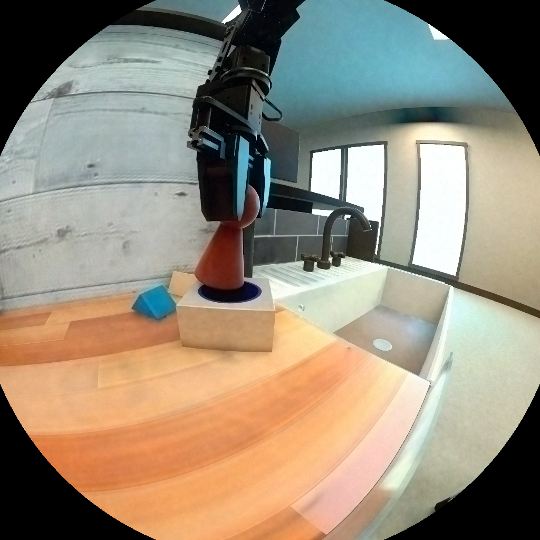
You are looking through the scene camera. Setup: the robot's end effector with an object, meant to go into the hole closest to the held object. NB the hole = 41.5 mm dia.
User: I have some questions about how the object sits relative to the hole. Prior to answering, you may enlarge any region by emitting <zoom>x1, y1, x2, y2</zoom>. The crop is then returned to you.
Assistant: <zoom>170, 200, 290, 320</zoom>
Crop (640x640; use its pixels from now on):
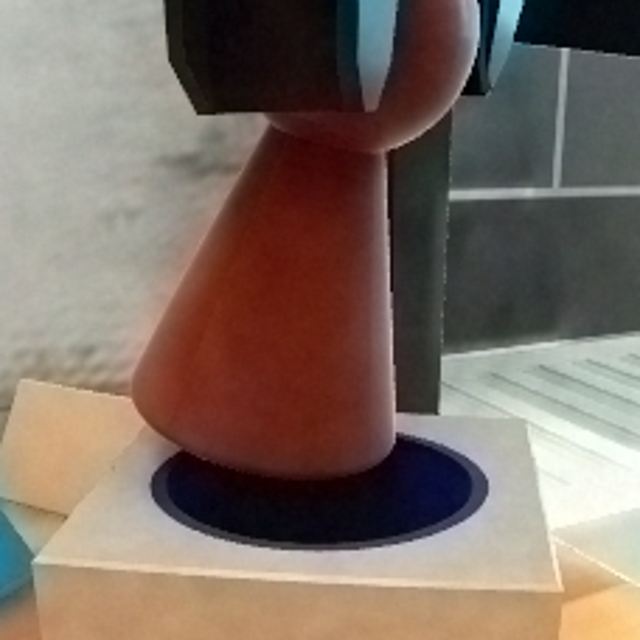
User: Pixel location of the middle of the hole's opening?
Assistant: (319, 479)
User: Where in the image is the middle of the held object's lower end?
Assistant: (262, 413)
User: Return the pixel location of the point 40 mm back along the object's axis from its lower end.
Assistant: (327, 143)
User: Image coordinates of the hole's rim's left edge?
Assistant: (166, 479)
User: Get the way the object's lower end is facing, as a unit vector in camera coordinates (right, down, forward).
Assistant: [-0.29, 0.90, 0.33]
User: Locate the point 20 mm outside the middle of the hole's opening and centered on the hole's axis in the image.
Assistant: (320, 334)
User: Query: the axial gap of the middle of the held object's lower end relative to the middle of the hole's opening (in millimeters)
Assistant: 5.3 mm
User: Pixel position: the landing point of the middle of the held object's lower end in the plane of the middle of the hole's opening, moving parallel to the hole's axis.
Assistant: (262, 448)
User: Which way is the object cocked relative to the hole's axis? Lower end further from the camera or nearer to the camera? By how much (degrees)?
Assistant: further, 8°
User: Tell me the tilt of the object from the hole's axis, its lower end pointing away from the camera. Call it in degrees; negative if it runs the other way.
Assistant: 8
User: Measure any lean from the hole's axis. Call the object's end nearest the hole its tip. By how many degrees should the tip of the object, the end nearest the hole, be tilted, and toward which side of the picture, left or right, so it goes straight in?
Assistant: 12° to the right
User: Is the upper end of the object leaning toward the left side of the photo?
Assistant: No
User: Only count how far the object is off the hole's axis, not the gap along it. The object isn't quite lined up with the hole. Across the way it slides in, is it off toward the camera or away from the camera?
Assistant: away
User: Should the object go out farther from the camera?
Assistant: No
